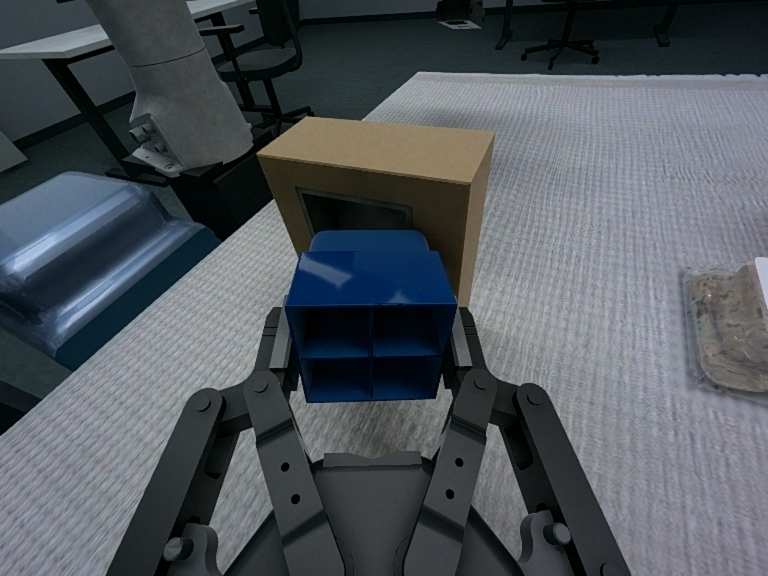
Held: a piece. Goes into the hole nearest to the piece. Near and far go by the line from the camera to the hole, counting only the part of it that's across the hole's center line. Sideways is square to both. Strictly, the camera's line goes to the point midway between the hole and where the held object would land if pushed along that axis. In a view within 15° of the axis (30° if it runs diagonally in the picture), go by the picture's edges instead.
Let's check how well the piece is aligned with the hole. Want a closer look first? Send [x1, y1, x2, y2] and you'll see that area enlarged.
[240, 110, 530, 400]
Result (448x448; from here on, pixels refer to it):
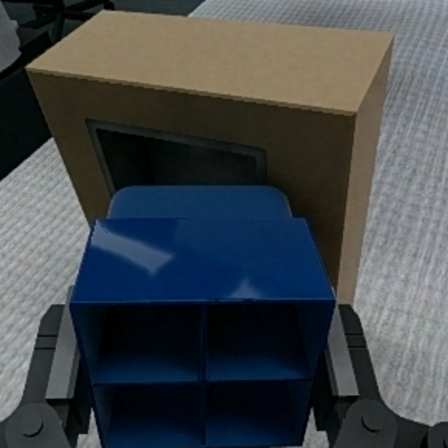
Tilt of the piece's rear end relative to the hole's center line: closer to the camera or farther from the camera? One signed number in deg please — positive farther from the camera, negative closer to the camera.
-23
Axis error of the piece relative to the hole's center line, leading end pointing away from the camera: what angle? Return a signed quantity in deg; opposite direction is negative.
23
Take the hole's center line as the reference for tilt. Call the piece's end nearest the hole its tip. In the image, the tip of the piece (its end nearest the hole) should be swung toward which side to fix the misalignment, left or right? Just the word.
right
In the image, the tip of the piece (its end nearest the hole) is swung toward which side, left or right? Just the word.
left
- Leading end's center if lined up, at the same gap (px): (161, 243)
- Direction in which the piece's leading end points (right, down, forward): [-0.05, -0.63, 0.78]
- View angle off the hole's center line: 51 degrees
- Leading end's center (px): (200, 258)
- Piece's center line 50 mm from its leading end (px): (202, 362)
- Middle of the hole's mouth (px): (184, 211)
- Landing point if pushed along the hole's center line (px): (221, 224)
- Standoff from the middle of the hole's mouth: 19.2 mm
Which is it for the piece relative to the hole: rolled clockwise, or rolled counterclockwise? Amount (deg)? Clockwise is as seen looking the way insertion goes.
Clockwise, 5 degrees
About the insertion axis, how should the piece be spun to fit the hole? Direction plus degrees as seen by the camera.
CCW 5°
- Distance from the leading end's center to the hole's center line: 16.1 mm
